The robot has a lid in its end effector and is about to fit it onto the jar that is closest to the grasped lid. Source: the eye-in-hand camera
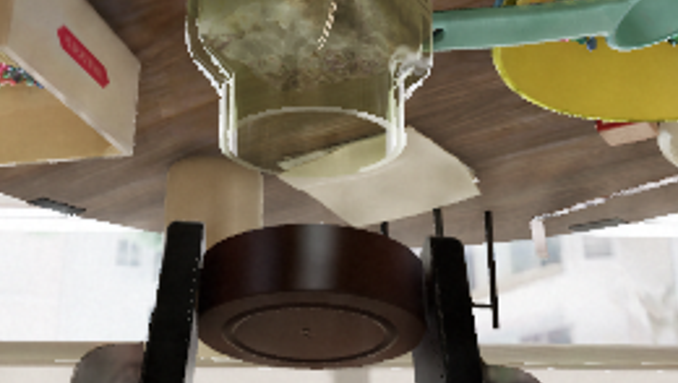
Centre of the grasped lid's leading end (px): (310, 275)
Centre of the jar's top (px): (311, 146)
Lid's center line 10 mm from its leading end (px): (309, 323)
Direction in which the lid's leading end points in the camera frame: [0.03, -0.87, 0.48]
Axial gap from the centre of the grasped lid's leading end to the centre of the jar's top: 27.6 mm
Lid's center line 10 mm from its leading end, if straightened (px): (309, 325)
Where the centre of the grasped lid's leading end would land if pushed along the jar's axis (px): (310, 145)

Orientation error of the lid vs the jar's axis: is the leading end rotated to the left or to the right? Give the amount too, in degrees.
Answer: Right, 1°

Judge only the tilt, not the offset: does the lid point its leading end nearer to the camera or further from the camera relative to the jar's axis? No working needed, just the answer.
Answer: Further

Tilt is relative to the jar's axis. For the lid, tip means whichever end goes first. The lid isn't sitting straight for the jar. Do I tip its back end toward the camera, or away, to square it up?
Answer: Away

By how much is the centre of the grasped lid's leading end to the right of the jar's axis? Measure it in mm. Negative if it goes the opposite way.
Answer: -0.2
